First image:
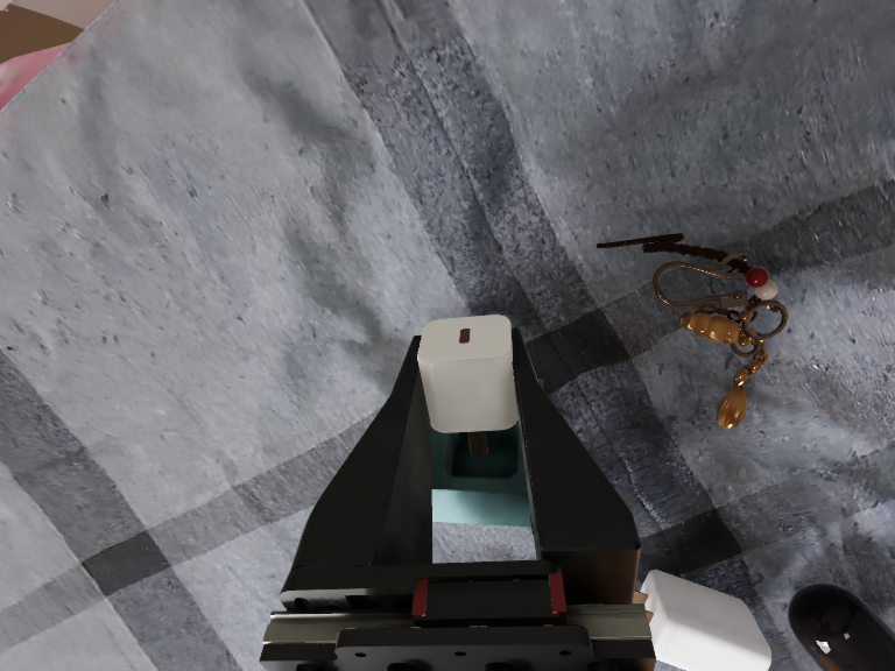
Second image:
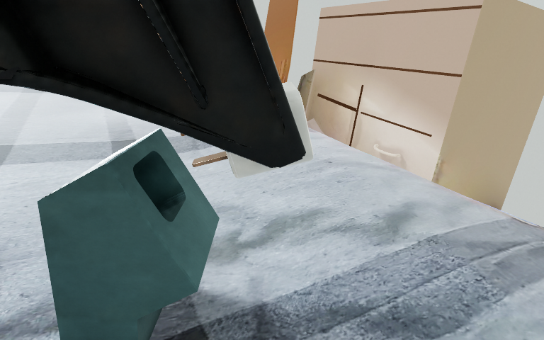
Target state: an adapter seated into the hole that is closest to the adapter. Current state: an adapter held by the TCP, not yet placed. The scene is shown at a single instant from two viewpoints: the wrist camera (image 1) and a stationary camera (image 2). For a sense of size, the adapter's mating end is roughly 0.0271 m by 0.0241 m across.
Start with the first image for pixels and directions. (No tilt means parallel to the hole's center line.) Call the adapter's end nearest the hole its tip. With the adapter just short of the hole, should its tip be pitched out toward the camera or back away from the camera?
Back away from the camera
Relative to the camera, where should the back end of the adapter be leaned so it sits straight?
Toward the camera
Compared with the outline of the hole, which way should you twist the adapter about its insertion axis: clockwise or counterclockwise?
Twist it clockwise.
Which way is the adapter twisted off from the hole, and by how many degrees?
Counterclockwise, 4°
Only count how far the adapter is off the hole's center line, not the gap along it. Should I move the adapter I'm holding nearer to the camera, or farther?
I should move it farther.
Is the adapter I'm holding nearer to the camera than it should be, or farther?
It's nearer than it should be.
